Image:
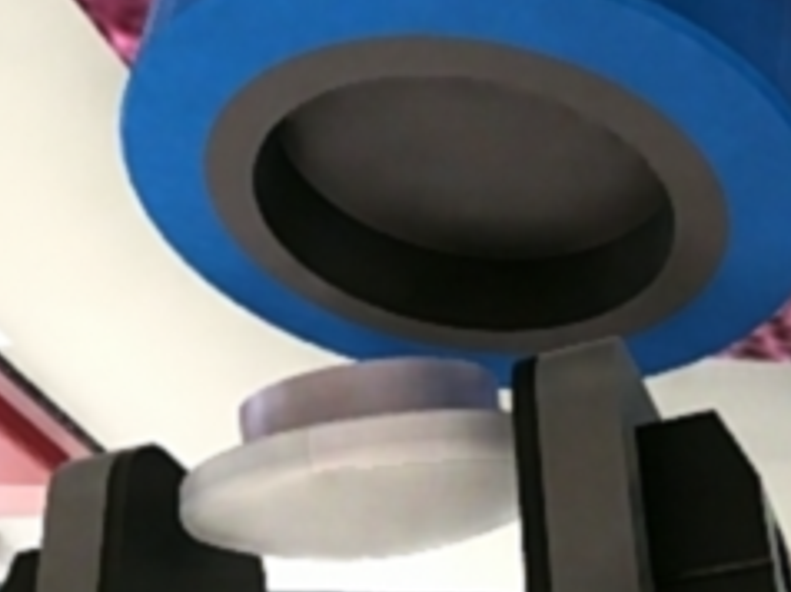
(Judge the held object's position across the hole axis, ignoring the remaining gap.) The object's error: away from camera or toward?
Away from the camera.

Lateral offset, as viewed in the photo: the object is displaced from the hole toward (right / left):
Left

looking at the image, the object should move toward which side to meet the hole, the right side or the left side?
the right side

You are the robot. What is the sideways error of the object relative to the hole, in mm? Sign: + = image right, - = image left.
-3.9 mm

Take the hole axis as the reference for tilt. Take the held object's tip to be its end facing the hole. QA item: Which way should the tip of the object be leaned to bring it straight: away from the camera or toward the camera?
The tip should be leaned 11.0° away from the camera.

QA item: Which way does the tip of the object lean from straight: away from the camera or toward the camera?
The tip leans 11.0° toward the camera.

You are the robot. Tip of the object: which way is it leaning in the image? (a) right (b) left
b
